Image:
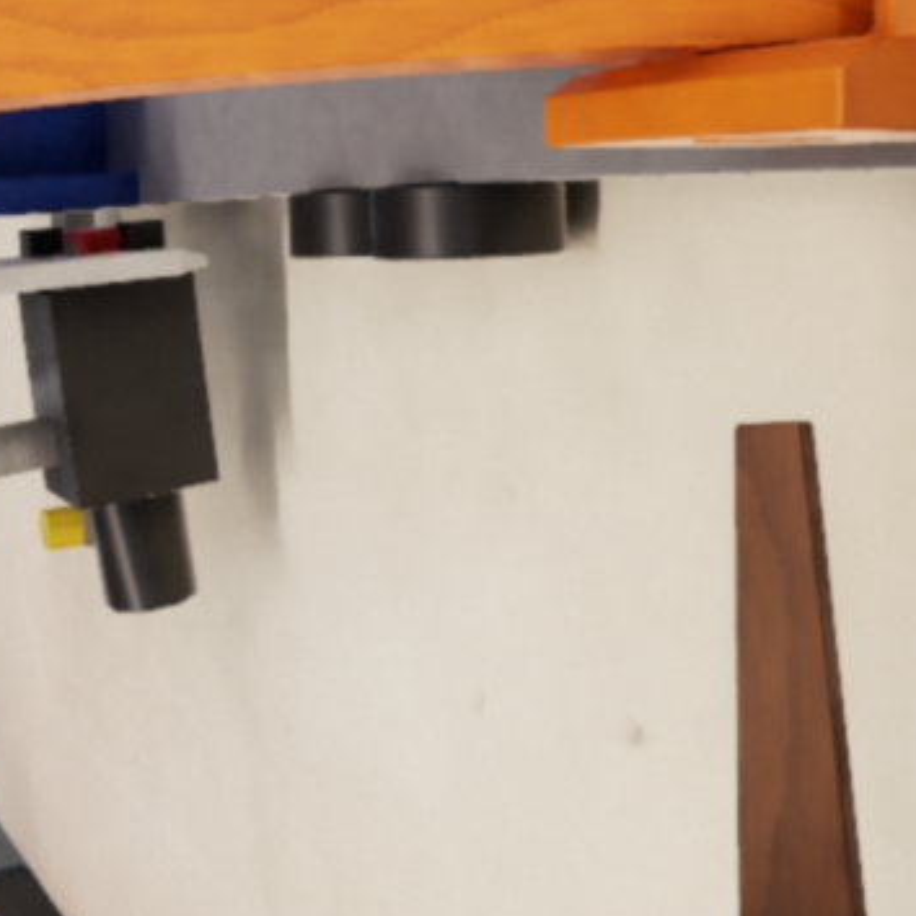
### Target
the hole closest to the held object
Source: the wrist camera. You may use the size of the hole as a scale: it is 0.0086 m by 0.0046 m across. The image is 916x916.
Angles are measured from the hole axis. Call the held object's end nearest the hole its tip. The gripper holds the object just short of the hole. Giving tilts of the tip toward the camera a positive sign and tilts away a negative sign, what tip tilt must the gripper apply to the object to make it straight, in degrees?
+10°

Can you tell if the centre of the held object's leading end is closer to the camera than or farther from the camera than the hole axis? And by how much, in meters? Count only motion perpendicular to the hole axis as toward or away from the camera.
Can't tell exactly from this view: probably between 0.020 m closer and 0.004 m farther. A closer look or another angle would help.

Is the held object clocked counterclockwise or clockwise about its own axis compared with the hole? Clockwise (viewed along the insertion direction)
counterclockwise

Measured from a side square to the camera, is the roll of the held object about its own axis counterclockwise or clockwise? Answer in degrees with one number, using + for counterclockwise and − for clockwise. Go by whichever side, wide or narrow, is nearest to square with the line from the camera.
14

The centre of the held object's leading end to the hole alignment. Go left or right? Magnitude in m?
0.000 m

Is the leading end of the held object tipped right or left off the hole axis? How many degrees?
1° left

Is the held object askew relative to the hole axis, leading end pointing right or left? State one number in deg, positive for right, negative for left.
-1
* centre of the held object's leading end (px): [774, 422]
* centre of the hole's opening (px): [762, 138]
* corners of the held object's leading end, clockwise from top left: [732, 424], [801, 420], [814, 420], [747, 425]
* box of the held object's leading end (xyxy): [732, 420, 814, 425]
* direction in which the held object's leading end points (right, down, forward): [-0.05, -1.00, -0.04]

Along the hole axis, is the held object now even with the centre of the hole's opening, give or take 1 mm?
no
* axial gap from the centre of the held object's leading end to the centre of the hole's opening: 0.020 m
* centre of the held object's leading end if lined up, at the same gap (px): [771, 423]
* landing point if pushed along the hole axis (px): [765, 138]
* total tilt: 10°
